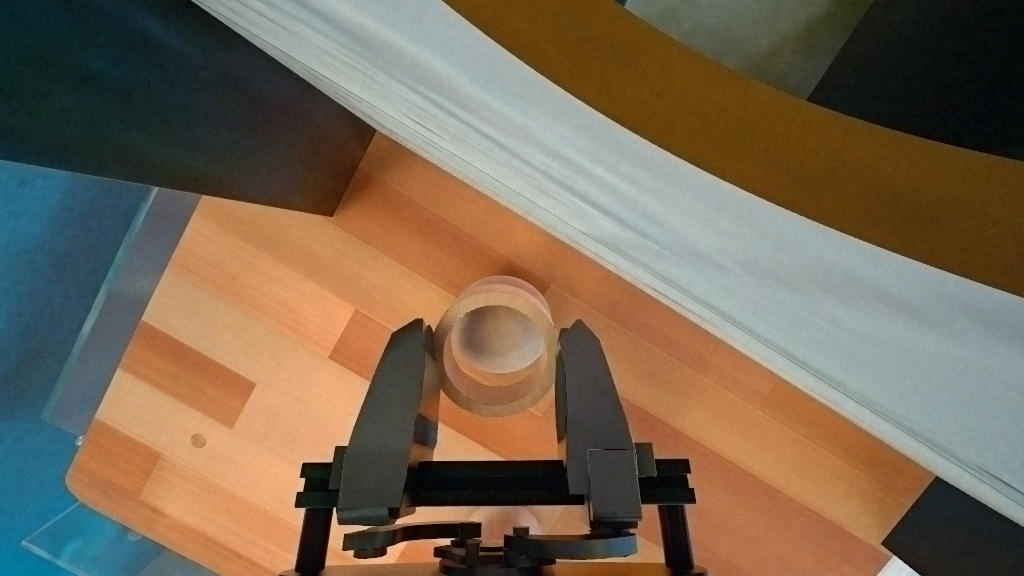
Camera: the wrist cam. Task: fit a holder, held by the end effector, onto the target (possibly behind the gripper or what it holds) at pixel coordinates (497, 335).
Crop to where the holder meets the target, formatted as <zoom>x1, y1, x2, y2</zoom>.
<zoom>430, 240, 600, 410</zoom>
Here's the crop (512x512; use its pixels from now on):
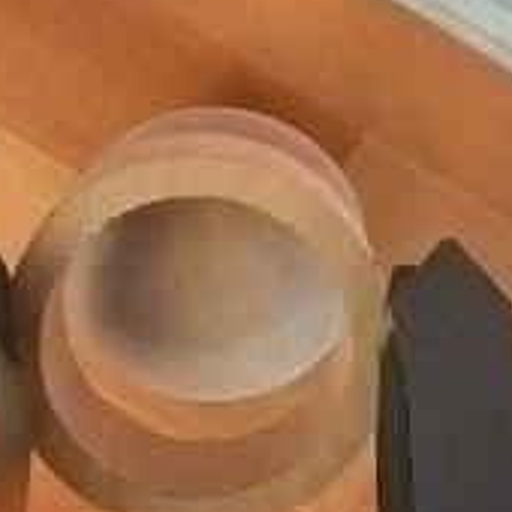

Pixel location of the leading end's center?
[202, 308]

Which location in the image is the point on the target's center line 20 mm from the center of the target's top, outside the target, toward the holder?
[195, 336]

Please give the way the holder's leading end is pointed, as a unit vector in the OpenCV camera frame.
[0.01, -0.15, 0.99]

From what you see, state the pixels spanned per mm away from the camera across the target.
7.9

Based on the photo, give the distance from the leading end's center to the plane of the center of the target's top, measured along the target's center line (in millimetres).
9.4 mm

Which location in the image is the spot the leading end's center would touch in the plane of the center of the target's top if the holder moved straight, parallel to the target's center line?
[206, 287]

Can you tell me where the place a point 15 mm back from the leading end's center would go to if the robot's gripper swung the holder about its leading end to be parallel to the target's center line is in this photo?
[196, 347]

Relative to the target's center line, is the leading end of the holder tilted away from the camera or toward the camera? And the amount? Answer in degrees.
0°

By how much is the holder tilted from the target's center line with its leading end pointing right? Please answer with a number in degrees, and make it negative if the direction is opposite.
0

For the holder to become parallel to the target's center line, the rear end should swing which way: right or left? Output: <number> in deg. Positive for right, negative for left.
0

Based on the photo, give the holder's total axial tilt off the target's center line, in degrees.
0°
